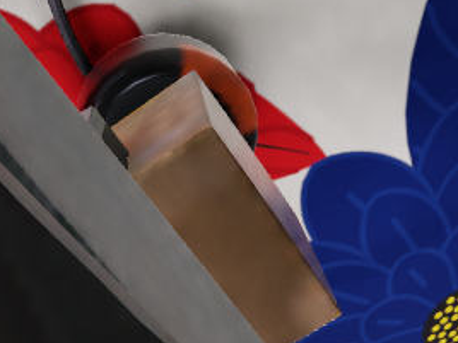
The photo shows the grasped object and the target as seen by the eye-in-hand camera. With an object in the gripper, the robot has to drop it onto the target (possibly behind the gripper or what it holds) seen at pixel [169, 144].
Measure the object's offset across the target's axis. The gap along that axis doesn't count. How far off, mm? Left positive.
4.6 mm

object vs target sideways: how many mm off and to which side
4.6 mm, left

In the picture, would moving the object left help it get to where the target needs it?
No

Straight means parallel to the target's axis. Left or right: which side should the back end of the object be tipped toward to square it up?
Right

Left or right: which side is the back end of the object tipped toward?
Left

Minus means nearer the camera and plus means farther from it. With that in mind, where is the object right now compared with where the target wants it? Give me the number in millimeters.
+10.2 mm

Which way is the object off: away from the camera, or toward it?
away

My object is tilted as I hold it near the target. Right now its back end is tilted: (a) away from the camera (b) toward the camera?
b
